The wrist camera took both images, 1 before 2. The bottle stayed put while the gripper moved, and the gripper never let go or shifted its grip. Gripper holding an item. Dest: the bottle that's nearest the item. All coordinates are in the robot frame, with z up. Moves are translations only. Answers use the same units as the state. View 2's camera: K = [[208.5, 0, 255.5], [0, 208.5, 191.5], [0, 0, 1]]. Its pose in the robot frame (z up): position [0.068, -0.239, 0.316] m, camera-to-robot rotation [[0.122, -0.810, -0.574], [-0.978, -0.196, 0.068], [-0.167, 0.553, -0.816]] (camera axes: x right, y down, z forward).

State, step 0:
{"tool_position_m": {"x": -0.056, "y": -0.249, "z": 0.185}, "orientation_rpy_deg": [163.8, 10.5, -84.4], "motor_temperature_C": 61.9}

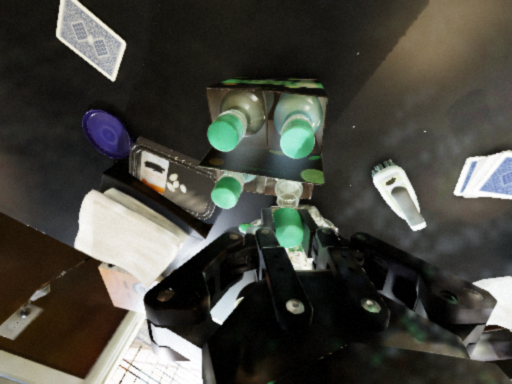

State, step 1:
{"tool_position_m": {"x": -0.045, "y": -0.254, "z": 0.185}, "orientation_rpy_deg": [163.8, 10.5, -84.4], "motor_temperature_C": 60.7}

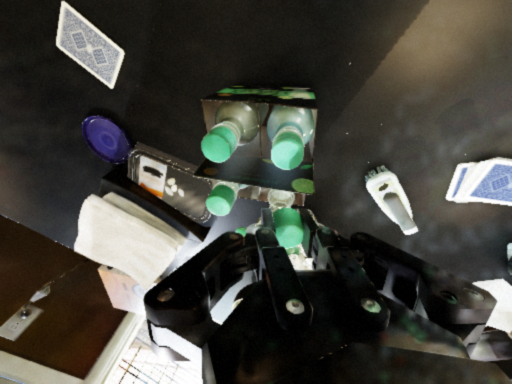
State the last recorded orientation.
[163.8, 10.5, -84.4]
